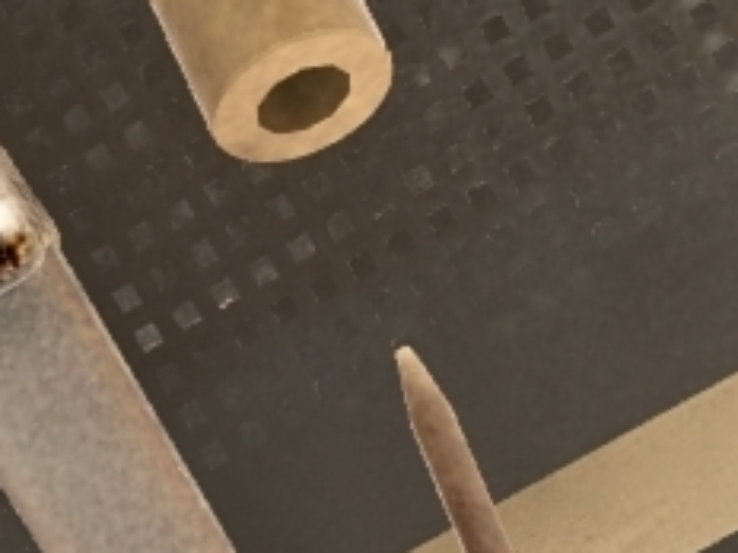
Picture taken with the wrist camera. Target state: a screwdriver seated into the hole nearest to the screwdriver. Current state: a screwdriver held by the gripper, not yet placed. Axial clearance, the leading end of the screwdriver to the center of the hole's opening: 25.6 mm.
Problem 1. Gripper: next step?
Tilt the screwdriver's tail end 2.6° right and 9.0° to the far side, pivoting on its leading end. Move the screwdriver 0.002 m right and 0.008 m to the near side. Then slide it straight in.
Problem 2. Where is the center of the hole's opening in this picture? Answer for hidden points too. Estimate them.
(304, 100)
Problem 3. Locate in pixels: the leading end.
(403, 351)
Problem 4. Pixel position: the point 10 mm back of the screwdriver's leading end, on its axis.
(437, 432)
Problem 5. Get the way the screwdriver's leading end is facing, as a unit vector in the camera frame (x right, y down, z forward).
[-0.34, -0.79, 0.51]
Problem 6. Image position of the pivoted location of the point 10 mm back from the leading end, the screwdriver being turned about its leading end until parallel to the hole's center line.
(445, 437)
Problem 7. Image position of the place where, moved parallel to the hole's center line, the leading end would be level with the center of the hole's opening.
(304, 146)
